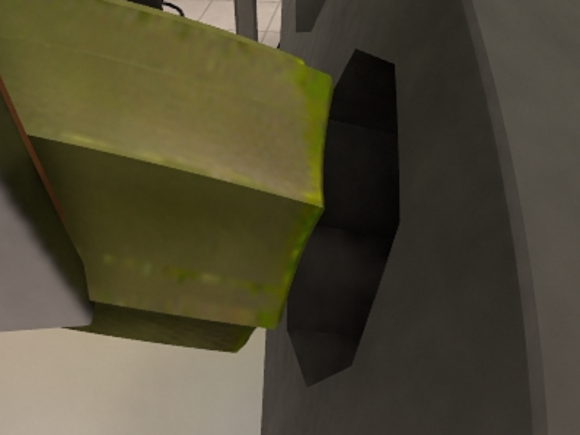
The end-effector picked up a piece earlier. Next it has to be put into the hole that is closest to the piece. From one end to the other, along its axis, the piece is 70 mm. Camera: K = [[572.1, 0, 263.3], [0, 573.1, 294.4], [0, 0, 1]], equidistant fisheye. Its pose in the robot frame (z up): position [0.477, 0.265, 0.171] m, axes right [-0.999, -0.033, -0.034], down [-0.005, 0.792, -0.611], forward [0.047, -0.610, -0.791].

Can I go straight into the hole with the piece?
No. Swing the piece's back end 5° down in the image and 5° away from the camera, pivoting on its leading end. Then push it straight in.
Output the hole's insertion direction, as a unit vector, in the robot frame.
[-0.96, -0.05, -0.27]
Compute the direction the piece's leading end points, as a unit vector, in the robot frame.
[-0.92, -0.05, -0.38]
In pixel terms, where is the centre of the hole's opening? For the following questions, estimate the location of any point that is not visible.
(331, 213)
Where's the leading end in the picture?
(275, 203)
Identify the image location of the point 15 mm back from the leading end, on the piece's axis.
(163, 175)
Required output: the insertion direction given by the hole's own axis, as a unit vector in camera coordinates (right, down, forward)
[0.97, 0.13, 0.20]
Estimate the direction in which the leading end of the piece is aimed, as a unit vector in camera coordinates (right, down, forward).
[0.94, 0.20, 0.29]
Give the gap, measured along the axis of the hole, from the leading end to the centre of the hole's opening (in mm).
7.7
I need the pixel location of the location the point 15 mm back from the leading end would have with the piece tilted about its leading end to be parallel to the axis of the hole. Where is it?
(160, 185)
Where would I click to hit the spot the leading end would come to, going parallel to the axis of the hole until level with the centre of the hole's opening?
(331, 213)
